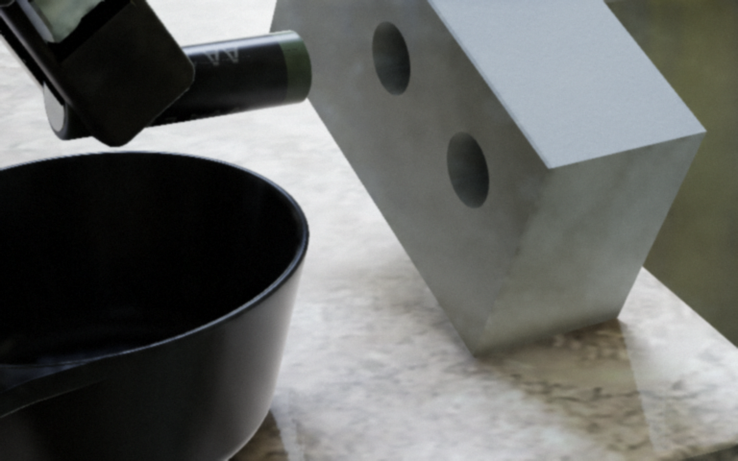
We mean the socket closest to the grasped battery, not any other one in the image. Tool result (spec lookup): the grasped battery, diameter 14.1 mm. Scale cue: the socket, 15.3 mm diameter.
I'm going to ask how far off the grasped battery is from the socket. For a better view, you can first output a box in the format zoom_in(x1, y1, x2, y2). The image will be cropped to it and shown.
zoom_in(100, 0, 550, 450)
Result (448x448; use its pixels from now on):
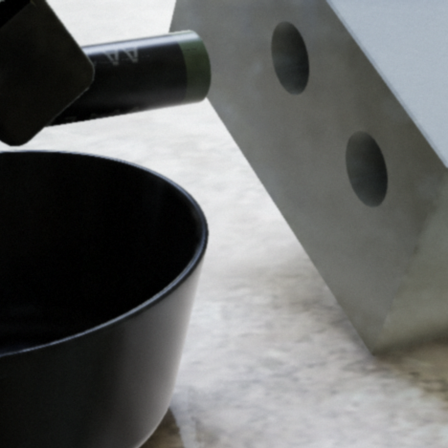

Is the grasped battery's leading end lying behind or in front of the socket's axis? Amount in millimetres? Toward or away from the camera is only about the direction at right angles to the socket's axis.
in front, 9.6 mm

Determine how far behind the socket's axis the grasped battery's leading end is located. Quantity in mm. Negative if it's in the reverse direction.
-9.6

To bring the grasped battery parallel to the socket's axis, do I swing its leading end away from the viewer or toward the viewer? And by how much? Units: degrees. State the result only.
0°

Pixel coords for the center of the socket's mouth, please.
(289, 58)

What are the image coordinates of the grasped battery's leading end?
(201, 65)

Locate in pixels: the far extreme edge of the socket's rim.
(272, 61)

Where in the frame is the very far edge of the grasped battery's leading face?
(186, 68)

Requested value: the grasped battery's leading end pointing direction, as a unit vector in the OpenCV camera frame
[0.88, -0.17, 0.45]

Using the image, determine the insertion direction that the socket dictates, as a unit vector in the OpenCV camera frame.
[0.87, -0.21, 0.45]

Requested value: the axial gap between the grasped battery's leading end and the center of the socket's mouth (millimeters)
24.8 mm

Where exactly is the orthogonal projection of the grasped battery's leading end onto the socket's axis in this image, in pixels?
(182, 79)

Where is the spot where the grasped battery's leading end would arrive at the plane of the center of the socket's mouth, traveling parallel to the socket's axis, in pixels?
(310, 44)
